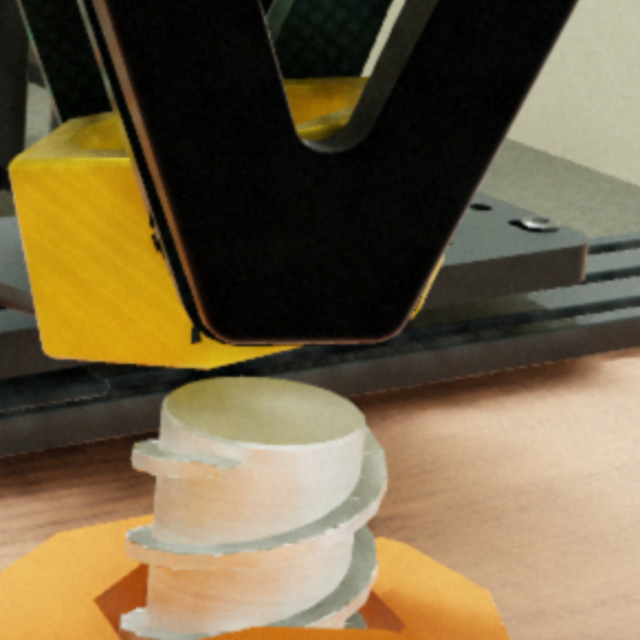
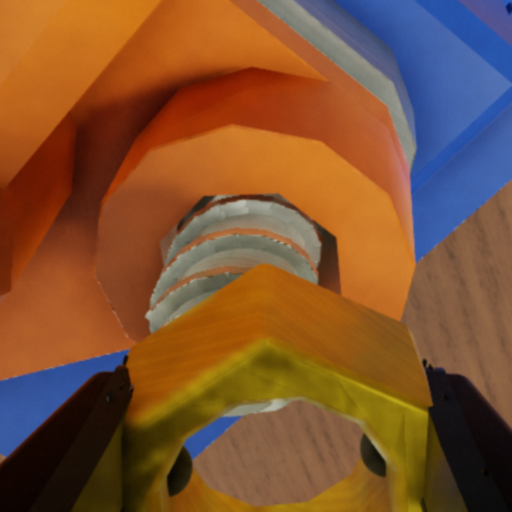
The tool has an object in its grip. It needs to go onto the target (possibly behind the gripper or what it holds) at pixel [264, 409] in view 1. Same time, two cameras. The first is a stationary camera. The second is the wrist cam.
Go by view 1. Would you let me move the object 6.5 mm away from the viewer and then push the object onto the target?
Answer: Not yet. That move goes the wrong way. Swing the object's back end 14° to the right and 4° toward the viewer, pivoting on its leading end. Shift the object 6.5 mm toward the viewer. Then guide it straight on.
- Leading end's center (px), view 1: (249, 311)
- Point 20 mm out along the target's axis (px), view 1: (285, 161)
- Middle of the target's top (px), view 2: (221, 365)
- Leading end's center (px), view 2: (274, 409)
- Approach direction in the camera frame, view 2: [0.08, -0.37, 0.93]
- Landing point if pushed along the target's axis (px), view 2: (280, 370)
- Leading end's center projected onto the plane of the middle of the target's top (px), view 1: (244, 379)
